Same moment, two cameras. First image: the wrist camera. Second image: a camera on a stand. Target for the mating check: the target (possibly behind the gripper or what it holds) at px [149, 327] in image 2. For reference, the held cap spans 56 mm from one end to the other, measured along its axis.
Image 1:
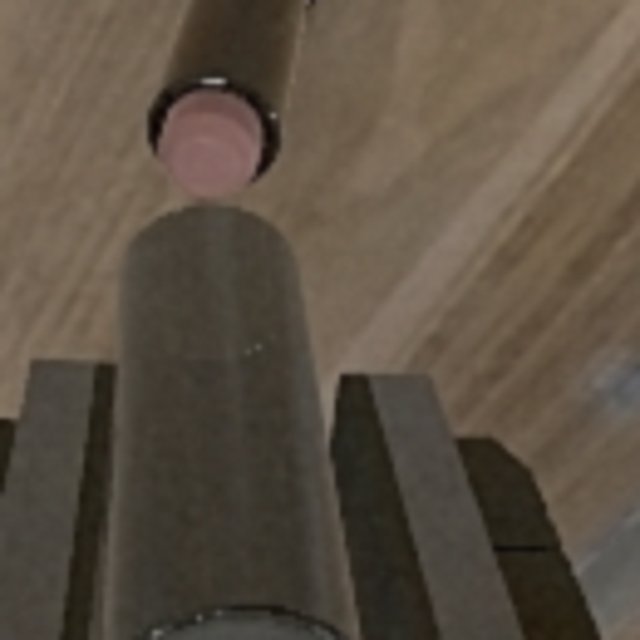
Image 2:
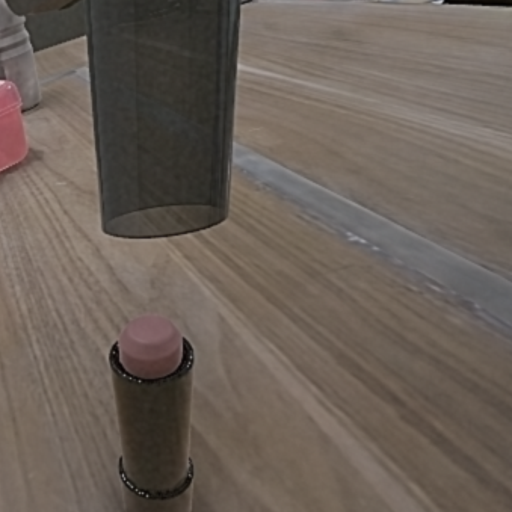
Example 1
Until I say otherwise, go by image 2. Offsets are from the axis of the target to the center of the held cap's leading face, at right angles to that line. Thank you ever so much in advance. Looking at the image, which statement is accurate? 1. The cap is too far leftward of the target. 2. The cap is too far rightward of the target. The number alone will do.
2
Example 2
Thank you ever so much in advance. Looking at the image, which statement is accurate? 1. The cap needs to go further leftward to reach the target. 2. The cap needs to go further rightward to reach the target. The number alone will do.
1
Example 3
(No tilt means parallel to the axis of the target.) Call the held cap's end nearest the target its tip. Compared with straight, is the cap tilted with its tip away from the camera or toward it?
It's tilted with its tip toward the camera.
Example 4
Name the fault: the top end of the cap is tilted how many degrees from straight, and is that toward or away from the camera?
14 degrees away from the camera
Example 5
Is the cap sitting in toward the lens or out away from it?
out
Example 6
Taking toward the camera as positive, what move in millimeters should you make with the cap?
2.4 mm
